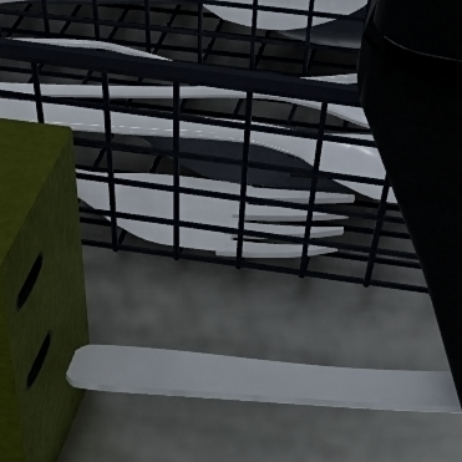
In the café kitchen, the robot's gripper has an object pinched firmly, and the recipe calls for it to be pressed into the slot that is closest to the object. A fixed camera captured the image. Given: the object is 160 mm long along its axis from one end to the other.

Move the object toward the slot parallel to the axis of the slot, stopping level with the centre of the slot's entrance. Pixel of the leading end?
[39, 359]
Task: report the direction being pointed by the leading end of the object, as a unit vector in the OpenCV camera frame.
[-0.96, -0.05, 0.28]
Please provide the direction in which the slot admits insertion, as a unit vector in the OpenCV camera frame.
[-0.97, -0.14, 0.20]
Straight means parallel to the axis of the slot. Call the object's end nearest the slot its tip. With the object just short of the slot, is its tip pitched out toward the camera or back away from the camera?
Back away from the camera
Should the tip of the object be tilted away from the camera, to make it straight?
No
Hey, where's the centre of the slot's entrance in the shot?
[39, 361]
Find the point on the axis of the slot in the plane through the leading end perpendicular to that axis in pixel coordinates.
[71, 366]
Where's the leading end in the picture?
[71, 364]
